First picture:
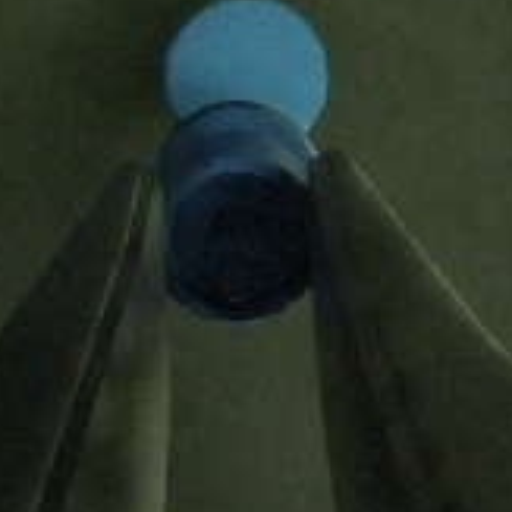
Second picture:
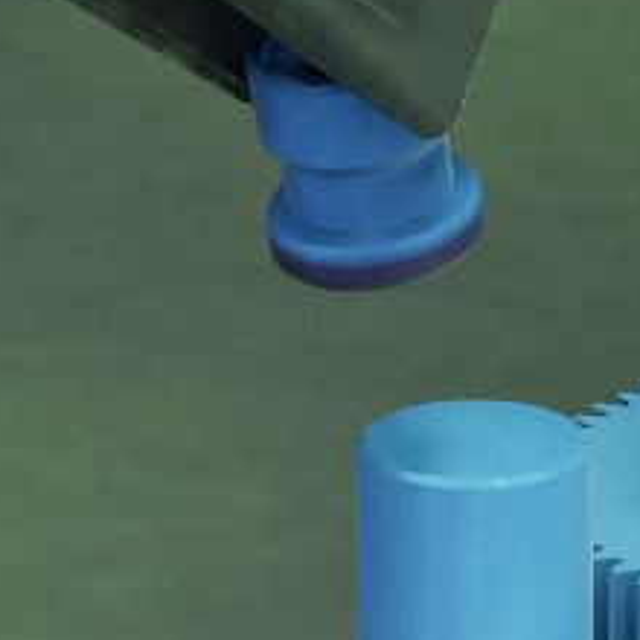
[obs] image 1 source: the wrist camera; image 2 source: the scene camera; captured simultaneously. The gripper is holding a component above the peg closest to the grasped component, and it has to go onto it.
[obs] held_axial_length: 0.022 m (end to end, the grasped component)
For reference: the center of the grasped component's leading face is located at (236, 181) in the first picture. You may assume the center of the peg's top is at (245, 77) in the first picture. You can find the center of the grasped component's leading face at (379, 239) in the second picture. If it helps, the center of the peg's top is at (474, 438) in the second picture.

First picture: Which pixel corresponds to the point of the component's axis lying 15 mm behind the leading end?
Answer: (237, 242)
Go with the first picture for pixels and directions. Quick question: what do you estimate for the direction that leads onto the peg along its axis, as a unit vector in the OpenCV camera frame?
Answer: [-0.04, 0.11, 0.99]
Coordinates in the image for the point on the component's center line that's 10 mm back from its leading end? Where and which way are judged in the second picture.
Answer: (355, 106)
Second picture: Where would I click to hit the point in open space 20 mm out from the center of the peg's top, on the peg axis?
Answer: (474, 157)
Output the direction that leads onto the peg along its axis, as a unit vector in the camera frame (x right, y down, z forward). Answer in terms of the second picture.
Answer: [0.02, 0.95, 0.31]
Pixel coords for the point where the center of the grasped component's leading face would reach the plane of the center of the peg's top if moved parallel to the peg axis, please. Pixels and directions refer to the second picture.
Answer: (380, 471)
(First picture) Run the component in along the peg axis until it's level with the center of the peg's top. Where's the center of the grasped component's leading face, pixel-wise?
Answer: (234, 166)
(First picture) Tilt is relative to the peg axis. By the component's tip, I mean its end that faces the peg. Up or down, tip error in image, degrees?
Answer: Up 12.9°
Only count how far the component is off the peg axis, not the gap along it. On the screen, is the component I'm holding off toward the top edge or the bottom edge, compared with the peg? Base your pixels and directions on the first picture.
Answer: bottom
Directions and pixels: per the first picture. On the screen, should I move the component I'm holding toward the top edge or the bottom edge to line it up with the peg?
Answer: top
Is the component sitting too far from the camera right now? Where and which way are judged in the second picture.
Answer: No
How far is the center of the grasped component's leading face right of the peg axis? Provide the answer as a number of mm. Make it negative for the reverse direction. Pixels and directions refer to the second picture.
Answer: -6.3
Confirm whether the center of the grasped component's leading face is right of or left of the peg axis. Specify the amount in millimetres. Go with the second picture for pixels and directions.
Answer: 6.3 mm left
